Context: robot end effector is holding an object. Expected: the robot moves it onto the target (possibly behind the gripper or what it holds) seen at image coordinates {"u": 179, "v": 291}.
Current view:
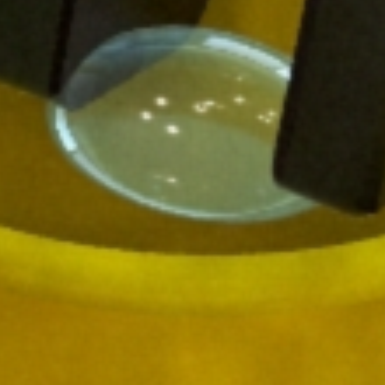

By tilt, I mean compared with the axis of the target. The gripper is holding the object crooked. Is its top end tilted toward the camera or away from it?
away
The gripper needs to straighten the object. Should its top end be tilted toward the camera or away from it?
toward
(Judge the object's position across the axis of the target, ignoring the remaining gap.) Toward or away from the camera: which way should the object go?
Toward the camera
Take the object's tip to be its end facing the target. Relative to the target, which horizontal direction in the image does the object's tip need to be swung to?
Right
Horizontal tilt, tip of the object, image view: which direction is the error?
Left
